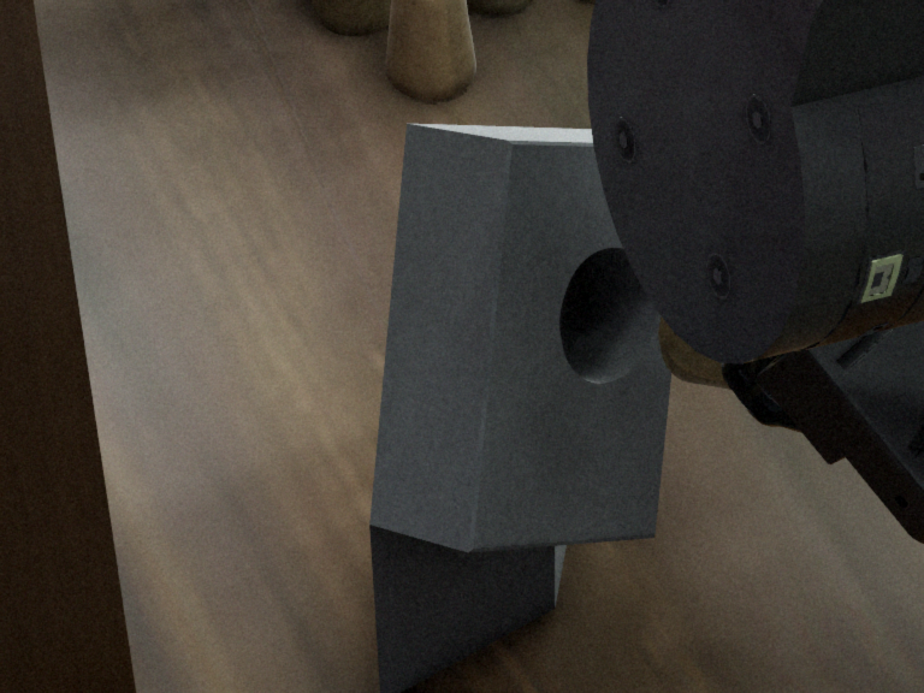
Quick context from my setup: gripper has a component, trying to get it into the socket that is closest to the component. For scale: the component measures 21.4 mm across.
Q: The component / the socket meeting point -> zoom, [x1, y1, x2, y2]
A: [520, 160, 790, 430]
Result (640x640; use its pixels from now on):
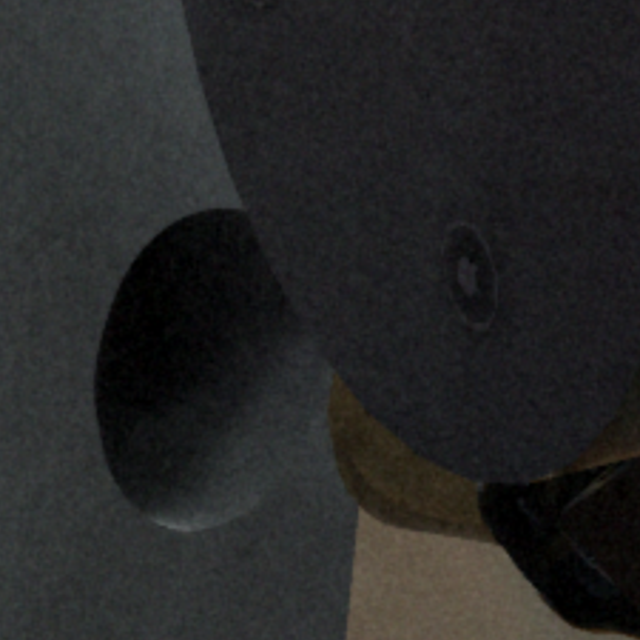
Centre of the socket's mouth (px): (210, 367)
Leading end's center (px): (429, 395)
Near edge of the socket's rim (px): (98, 344)
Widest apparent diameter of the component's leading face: 270 px
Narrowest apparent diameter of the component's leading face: 199 px
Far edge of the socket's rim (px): (320, 390)
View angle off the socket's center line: 46.7°
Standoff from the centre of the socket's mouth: 19.5 mm
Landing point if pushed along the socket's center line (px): (253, 358)
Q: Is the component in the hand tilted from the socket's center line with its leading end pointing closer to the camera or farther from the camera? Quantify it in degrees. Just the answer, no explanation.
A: Farther, 6.1°
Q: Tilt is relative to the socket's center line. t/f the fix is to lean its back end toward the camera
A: false
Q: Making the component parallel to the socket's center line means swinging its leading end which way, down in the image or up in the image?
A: Down
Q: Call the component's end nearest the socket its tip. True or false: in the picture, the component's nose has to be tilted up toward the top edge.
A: False
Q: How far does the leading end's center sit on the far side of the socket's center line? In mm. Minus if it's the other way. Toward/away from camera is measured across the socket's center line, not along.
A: 4.7
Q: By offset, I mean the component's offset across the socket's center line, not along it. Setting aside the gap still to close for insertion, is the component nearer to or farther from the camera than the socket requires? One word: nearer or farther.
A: farther
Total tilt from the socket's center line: 6.8°
